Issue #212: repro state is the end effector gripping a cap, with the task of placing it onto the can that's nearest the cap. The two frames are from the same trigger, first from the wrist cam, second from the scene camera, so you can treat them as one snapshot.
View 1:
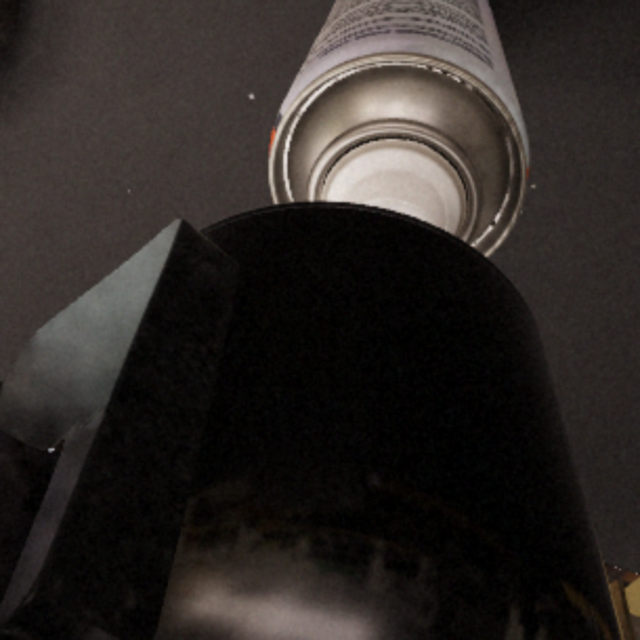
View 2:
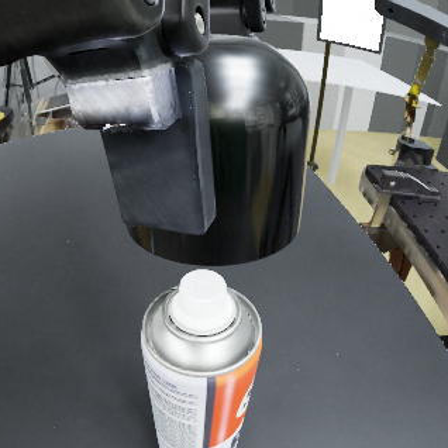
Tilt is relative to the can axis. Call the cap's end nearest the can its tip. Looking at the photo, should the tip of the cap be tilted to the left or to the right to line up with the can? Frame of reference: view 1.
To the right.
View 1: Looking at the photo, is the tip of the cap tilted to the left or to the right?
To the left.
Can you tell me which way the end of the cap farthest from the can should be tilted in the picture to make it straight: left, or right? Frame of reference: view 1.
Left
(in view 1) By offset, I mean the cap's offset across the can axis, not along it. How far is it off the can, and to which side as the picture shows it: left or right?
5.5 mm to the left
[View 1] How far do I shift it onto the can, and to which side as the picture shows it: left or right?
5.5 mm to the right
